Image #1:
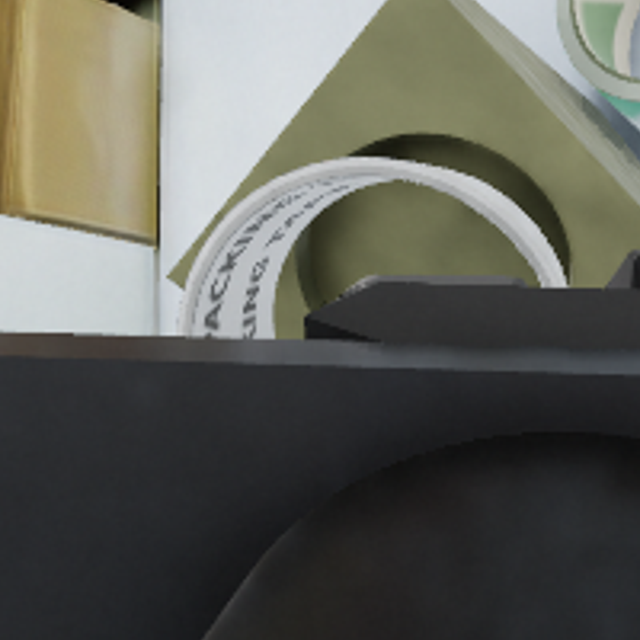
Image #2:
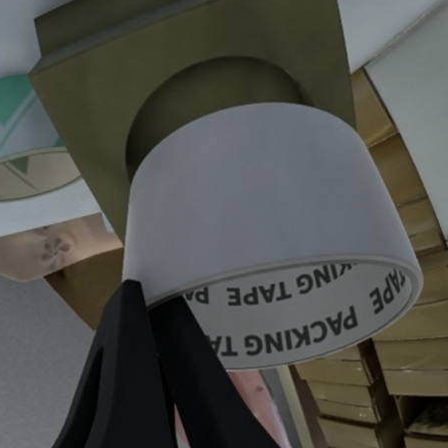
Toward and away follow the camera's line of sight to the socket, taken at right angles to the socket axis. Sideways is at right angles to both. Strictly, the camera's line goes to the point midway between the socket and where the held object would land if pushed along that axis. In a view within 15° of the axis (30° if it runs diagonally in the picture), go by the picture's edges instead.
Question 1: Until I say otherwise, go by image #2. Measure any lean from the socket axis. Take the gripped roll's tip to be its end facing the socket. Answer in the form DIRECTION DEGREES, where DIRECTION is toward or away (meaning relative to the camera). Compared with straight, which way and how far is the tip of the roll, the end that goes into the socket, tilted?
toward 10

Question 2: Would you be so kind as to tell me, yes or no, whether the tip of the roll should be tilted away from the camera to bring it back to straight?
Yes

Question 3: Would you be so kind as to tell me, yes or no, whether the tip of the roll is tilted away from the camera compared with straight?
No

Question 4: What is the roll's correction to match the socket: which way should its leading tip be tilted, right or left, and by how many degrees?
Left, 13 degrees

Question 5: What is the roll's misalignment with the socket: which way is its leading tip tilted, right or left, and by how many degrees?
Right, 13 degrees

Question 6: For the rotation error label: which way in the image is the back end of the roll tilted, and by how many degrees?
Left, 13°

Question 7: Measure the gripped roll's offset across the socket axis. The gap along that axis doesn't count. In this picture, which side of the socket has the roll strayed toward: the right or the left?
It has strayed toward the right.

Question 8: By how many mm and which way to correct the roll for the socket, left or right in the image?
1 mm left
